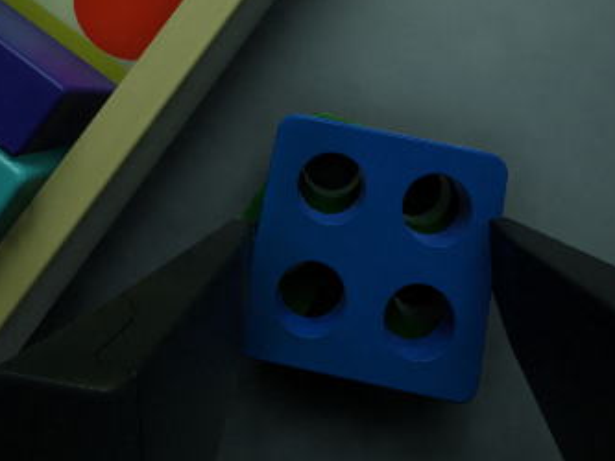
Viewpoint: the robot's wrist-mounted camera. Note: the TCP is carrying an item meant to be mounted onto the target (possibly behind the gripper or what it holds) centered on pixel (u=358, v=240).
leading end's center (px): (370, 241)
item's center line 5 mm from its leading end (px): (372, 248)
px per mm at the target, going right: 4.8
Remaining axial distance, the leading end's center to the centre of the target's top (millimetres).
Hard to tell from nearly end-on: roughly 0 to 7 mm. A look from the side would help.
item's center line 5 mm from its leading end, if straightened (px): (372, 248)
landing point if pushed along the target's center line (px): (368, 236)
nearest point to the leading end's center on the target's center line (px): (360, 245)
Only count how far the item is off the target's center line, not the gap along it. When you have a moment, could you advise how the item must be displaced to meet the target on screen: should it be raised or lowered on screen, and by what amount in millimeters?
Lowered, 0.7 mm
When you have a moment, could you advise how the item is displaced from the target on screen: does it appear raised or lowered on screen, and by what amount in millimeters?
Raised, 0.7 mm
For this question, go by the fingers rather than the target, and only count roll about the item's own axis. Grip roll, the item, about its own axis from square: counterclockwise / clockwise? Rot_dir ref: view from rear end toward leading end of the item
clockwise
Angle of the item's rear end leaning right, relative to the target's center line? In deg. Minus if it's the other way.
-0.3
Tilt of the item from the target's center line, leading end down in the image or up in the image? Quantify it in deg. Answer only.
0.0°
